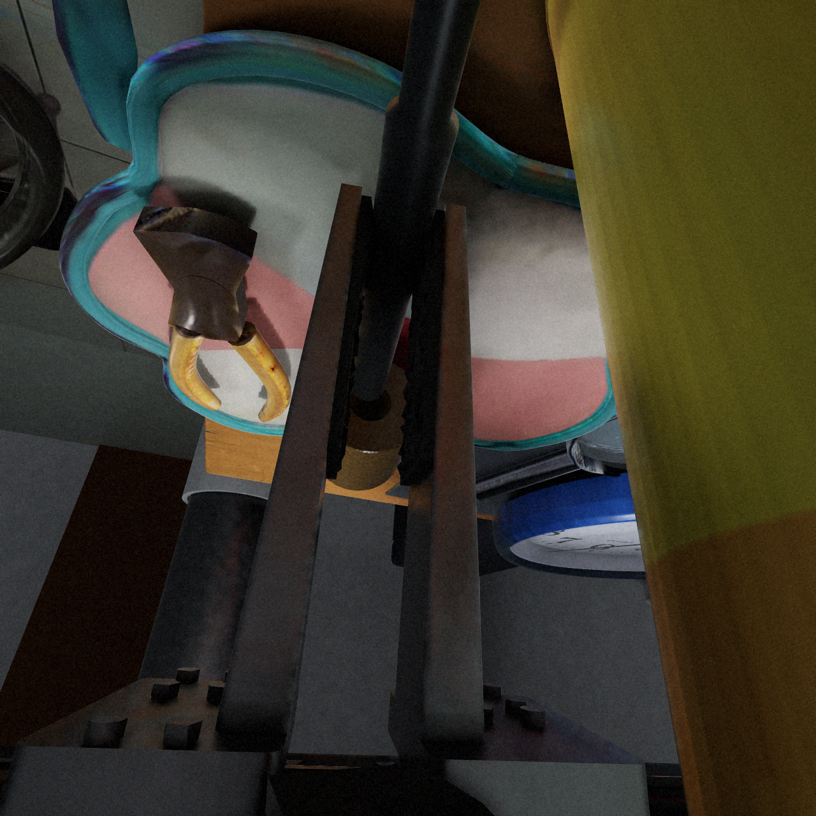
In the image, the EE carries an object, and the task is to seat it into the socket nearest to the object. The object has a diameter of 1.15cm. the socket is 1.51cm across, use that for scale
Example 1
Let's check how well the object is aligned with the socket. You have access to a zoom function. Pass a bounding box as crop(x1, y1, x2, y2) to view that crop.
crop(290, 300, 430, 440)
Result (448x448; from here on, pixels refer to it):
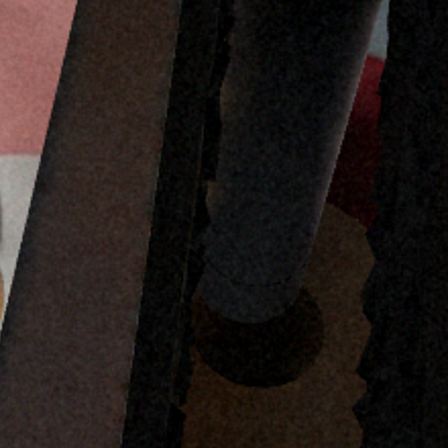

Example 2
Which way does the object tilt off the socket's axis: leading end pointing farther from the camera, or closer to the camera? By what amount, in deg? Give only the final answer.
5° farther

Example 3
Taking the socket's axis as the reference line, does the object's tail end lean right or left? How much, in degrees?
1° left

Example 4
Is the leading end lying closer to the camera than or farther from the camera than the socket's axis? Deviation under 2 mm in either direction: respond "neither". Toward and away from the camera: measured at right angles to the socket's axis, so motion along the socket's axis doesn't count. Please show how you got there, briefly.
Leading end at (248, 275), socket at (257, 326)
Gap along the axis ≈ 7.7 mm
Pushed straight in, it lands at (239, 309)
Its miss has a component of 11.7 px farther from the camera
Scale that way ≈ 7.85 px/mm
Offset = 11.7 / 7.85 = 1.5 mm
=> neither

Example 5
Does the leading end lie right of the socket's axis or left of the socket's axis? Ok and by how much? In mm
2.5 mm left

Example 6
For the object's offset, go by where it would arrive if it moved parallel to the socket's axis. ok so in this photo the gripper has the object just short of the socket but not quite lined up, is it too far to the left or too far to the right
too far to the left

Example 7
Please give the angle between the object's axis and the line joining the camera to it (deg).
25

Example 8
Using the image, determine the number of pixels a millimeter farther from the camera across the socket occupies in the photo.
7.9

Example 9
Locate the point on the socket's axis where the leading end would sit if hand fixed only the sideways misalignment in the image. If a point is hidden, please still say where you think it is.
(267, 293)

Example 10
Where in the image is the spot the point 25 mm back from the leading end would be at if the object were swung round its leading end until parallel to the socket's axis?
(281, 142)
